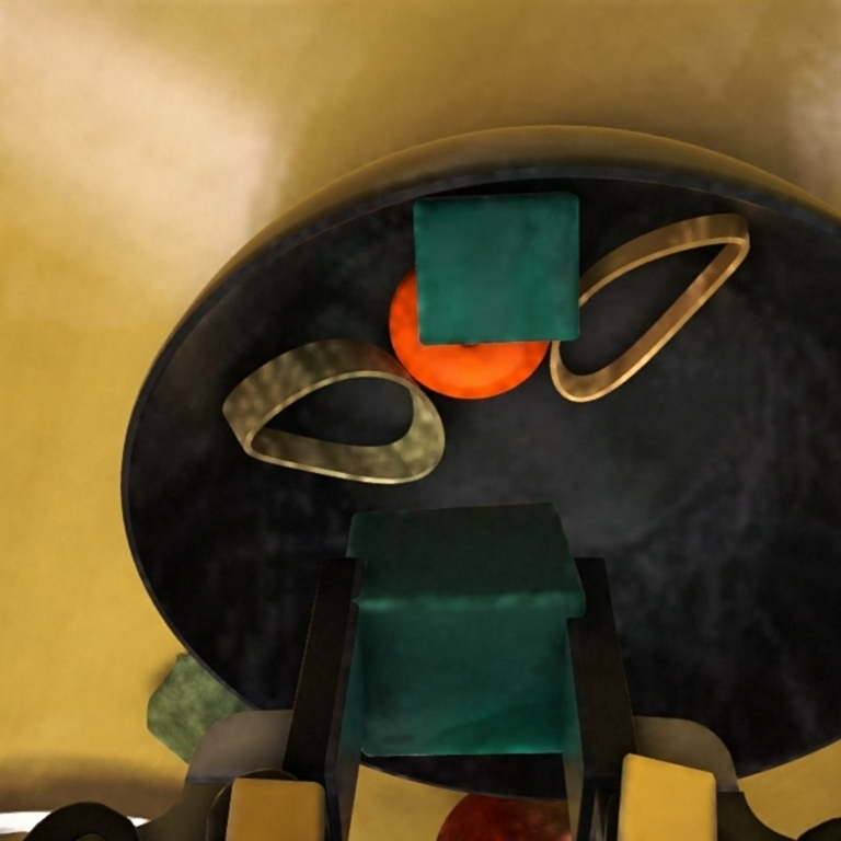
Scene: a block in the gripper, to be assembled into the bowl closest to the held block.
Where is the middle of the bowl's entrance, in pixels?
[543, 575]
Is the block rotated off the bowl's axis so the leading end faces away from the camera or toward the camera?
away
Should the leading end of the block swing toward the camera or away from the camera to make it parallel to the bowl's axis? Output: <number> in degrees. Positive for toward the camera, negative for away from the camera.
13
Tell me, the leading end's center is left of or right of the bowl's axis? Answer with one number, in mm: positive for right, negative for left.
-15.9
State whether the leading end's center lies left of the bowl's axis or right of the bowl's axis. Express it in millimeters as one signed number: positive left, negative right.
15.9
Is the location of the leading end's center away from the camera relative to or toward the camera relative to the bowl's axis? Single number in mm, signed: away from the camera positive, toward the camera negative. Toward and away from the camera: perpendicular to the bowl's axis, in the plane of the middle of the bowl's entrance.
-12.8
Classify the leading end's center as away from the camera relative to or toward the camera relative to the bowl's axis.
toward
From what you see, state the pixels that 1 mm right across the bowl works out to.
5.1
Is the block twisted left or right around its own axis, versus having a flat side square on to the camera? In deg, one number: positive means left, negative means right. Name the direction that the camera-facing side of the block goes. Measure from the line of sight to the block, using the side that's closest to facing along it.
10
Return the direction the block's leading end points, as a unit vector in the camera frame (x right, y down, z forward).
[0.09, -0.42, 0.90]
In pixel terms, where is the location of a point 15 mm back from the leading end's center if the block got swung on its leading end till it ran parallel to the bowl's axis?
[454, 643]
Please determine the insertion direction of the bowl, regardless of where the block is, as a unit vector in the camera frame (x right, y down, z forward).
[0.08, -0.62, 0.78]
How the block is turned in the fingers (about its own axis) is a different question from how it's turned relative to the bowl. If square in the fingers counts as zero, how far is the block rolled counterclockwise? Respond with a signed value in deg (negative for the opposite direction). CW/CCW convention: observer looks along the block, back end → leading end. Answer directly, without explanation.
5
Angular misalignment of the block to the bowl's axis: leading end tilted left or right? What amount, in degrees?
0°
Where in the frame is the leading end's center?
[459, 576]
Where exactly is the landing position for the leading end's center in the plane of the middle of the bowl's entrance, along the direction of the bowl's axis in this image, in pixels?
[462, 527]
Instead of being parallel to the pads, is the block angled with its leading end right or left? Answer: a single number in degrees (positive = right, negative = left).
2
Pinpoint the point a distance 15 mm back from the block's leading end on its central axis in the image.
[454, 628]
